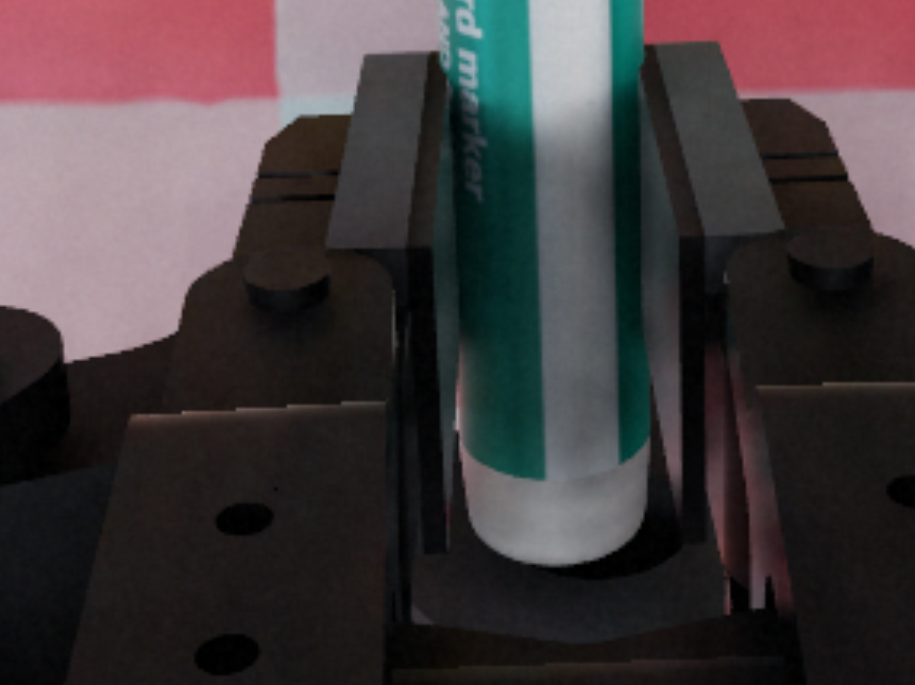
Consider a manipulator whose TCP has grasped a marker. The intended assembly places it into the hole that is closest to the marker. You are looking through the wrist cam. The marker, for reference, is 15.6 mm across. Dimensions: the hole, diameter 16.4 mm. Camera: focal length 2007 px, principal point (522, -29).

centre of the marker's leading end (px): (557, 519)
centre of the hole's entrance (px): (595, 517)
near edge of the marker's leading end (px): (557, 573)
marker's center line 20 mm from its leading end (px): (550, 304)
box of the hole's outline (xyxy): [498, 462, 691, 579]
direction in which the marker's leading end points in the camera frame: [0.03, 0.94, 0.33]
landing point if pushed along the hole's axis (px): (557, 542)
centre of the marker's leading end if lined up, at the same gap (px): (595, 495)

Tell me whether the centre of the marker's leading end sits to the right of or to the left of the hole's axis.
left

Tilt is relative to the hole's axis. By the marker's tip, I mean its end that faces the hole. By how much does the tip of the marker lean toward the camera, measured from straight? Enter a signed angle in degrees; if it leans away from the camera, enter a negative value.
2°

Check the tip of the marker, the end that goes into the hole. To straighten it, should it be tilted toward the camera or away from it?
Away from it

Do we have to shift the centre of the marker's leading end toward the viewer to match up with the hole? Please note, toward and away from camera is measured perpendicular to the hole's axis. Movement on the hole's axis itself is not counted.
no

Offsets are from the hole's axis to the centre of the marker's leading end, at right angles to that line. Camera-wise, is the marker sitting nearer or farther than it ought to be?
nearer
